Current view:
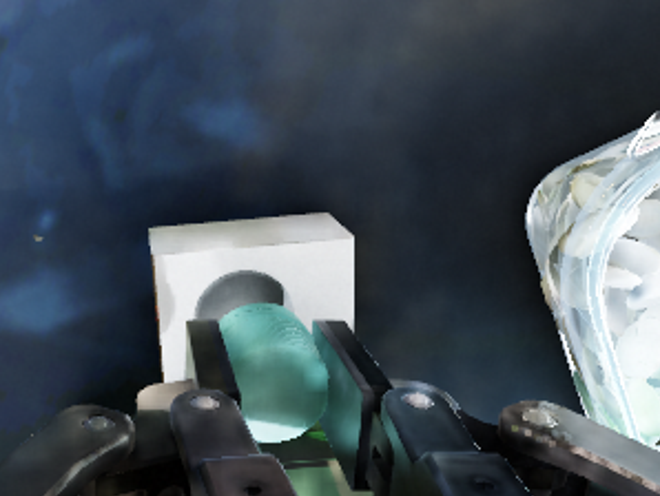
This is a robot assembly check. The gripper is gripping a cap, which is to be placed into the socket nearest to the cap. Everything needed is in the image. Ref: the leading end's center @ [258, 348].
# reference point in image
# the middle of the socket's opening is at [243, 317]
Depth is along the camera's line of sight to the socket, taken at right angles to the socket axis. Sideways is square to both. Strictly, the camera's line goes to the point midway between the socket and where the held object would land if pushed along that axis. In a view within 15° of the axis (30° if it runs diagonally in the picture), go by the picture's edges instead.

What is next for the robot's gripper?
Swing the cap's back end 2° to the right and 5° nearer to the camera, pivoting on its leading end. Move the cap 1.6 mm nearer to the camera. Then push it straight in.
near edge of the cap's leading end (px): [240, 306]
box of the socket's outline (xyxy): [193, 270, 293, 363]
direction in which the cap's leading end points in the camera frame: [-0.04, -0.37, 0.93]
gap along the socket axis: 16.2 mm
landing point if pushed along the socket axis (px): [247, 322]
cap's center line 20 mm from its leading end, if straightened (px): [274, 387]
